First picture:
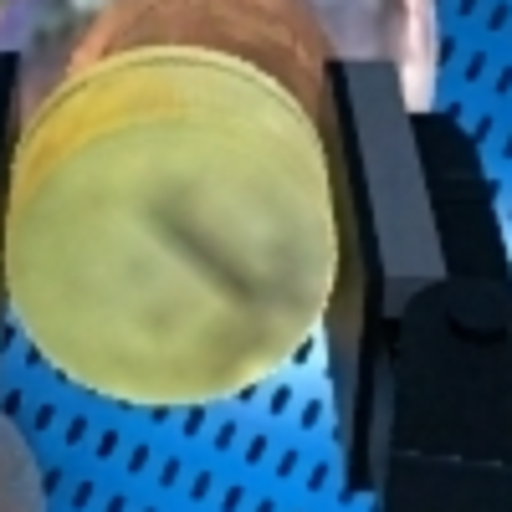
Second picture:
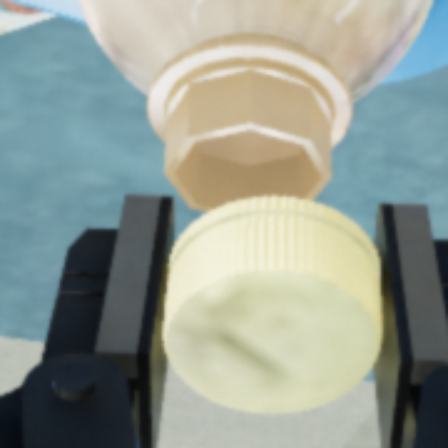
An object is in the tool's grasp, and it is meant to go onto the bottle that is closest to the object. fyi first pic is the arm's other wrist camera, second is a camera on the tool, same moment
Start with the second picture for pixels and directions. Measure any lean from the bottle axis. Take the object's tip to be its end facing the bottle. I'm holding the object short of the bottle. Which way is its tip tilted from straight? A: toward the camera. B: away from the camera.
B
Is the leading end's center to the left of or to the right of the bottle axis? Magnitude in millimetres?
right, 4.1 mm
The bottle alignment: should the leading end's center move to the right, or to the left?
left
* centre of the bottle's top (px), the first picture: [208, 131]
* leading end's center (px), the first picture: [169, 191]
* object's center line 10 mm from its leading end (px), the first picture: [169, 243]
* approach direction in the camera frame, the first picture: [-0.08, -0.03, 1.00]
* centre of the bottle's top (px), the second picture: [247, 175]
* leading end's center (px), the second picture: [274, 275]
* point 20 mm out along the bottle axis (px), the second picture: [245, 288]
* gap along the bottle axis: 18.8 mm
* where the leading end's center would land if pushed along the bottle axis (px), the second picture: [275, 169]
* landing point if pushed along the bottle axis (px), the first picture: [169, 147]
